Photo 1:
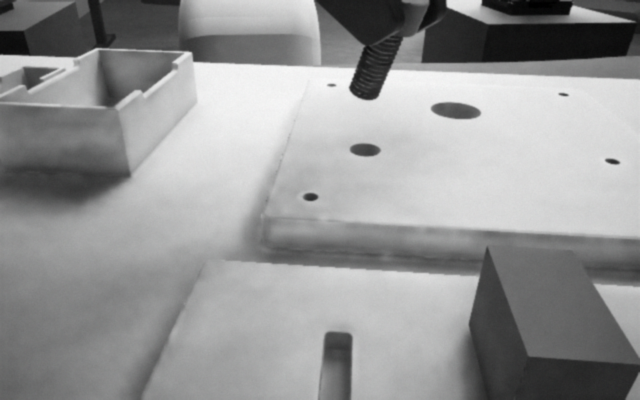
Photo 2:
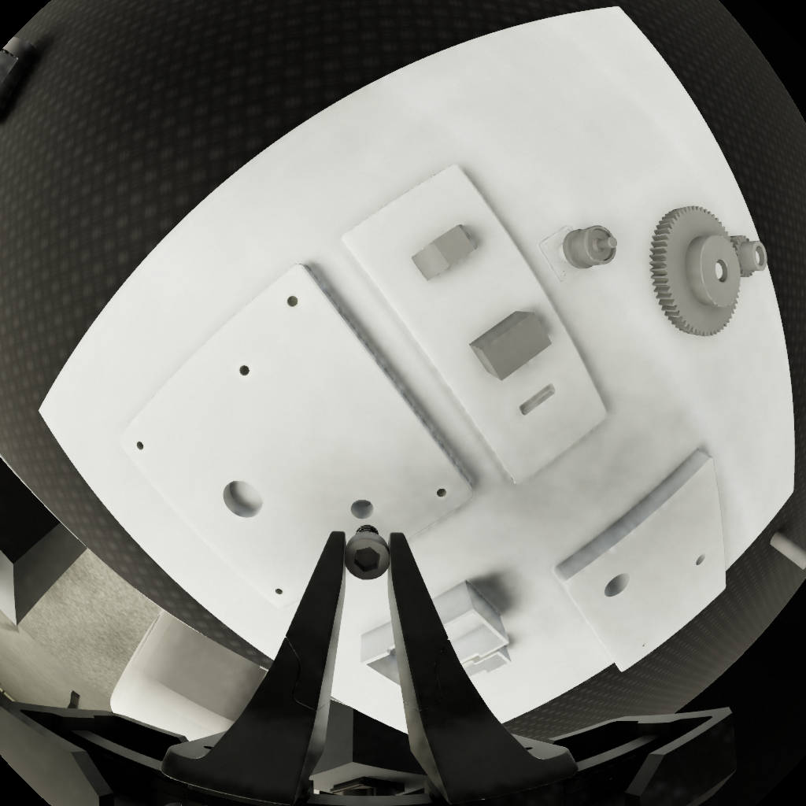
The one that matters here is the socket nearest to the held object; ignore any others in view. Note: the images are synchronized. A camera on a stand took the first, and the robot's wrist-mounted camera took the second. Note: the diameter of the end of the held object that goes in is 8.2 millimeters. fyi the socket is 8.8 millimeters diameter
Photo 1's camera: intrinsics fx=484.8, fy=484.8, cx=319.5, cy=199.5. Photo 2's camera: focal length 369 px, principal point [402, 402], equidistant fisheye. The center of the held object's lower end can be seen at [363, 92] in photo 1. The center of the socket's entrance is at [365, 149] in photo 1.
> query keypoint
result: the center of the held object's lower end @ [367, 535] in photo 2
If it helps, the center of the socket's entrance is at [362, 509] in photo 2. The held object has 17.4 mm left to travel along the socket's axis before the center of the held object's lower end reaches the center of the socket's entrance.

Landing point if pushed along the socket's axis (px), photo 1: [359, 151]
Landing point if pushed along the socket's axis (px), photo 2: [367, 510]

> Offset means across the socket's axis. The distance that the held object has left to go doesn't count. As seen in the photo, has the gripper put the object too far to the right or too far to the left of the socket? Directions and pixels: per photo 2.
It has put it too far to the right.

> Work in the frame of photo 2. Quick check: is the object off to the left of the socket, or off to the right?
It's off to the right.
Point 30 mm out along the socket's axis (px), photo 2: [360, 556]
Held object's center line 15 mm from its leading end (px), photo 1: [383, 42]

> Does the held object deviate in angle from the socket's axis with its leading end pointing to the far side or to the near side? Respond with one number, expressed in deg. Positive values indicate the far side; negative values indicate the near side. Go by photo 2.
21.1

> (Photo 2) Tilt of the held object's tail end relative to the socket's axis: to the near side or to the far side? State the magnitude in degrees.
Near side, 21.1°
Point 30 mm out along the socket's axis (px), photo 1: [372, 43]

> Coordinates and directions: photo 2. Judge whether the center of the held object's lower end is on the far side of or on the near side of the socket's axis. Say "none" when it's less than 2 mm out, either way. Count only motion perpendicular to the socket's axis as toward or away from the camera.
none

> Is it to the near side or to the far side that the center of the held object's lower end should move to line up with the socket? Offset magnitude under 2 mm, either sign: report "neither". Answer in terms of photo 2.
neither

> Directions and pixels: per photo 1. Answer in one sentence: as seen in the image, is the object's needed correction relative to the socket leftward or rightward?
Its needed correction is rightward.

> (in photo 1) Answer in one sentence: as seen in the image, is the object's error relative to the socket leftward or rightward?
Its error is leftward.
